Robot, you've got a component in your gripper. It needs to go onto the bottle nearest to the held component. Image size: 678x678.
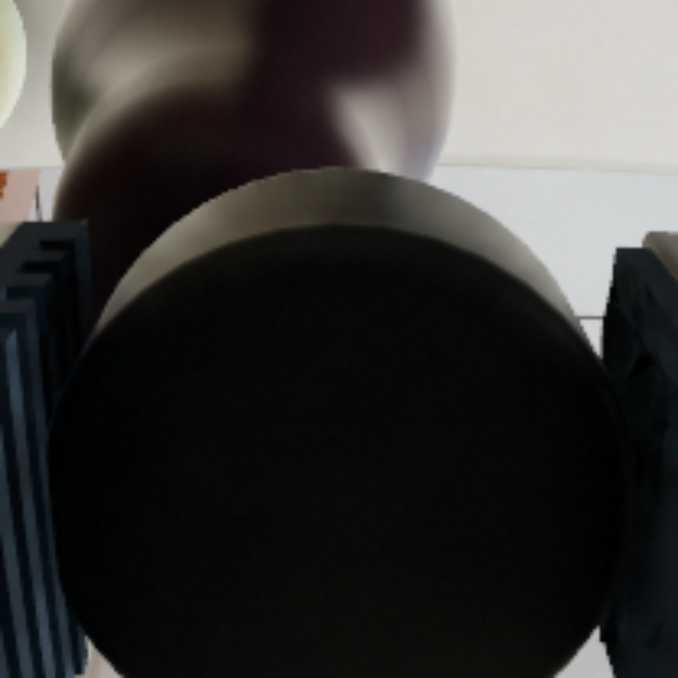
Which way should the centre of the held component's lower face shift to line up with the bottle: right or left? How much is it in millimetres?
Left, 10 mm

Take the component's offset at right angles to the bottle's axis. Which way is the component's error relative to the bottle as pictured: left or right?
Right

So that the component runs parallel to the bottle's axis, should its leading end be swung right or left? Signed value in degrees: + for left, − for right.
1

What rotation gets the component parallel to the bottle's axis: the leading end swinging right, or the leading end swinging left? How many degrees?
Left, 1°

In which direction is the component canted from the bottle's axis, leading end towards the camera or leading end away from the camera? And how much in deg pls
Away, 8°

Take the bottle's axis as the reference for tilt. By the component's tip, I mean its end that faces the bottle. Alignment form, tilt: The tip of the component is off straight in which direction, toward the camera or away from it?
The tip is off straight by 8° away from the camera.
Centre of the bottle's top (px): [206, 286]
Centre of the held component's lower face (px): [338, 415]
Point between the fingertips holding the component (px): [338, 407]
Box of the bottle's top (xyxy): [68, 151, 349, 406]
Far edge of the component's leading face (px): [309, 627]
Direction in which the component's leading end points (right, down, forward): [-0.01, -0.45, 0.89]
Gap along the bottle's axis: 18 mm
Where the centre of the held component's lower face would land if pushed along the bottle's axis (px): [338, 289]
